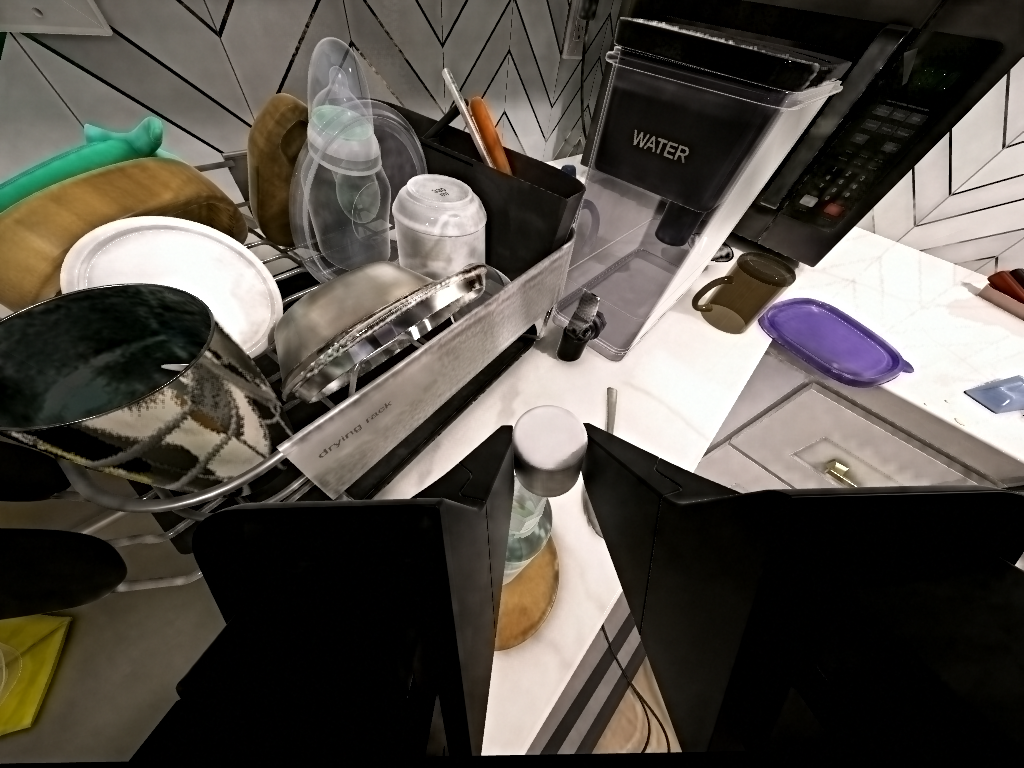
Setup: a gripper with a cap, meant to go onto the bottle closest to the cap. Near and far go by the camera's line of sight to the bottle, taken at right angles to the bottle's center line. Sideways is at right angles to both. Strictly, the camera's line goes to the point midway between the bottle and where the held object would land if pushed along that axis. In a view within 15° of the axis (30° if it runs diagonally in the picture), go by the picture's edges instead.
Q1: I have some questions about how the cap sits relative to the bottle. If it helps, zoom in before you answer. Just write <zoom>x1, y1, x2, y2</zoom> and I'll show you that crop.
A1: <zoom>480, 410, 640, 570</zoom>
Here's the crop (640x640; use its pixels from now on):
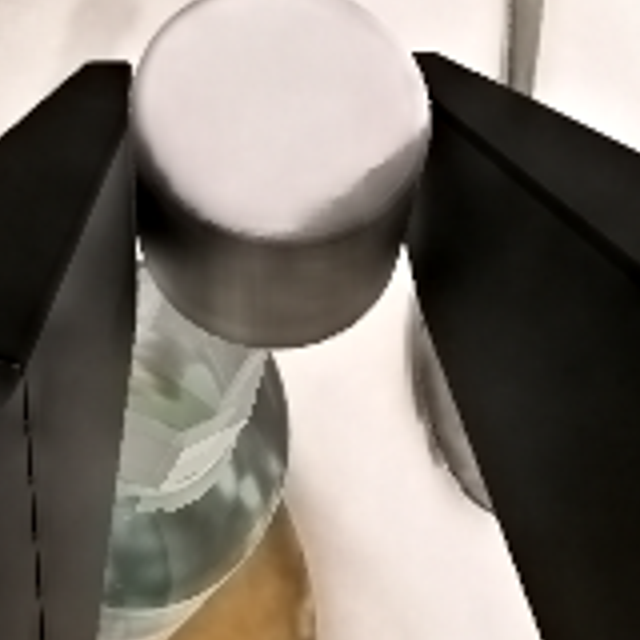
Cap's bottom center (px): (267, 219)
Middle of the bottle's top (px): (177, 348)
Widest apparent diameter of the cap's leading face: 266 px
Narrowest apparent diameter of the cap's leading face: 245 px
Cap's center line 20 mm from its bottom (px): (278, 105)
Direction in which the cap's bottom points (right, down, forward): [0.05, 0.63, 0.77]
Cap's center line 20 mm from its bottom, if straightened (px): (324, 112)
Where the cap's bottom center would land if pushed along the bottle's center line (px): (226, 294)
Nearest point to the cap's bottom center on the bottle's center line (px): (212, 278)

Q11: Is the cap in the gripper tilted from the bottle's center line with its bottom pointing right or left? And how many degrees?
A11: Right, 9°

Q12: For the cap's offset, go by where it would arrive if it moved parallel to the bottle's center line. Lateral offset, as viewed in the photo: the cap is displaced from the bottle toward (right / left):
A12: Right

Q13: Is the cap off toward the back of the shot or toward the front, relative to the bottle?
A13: Toward the back
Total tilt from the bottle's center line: 10°
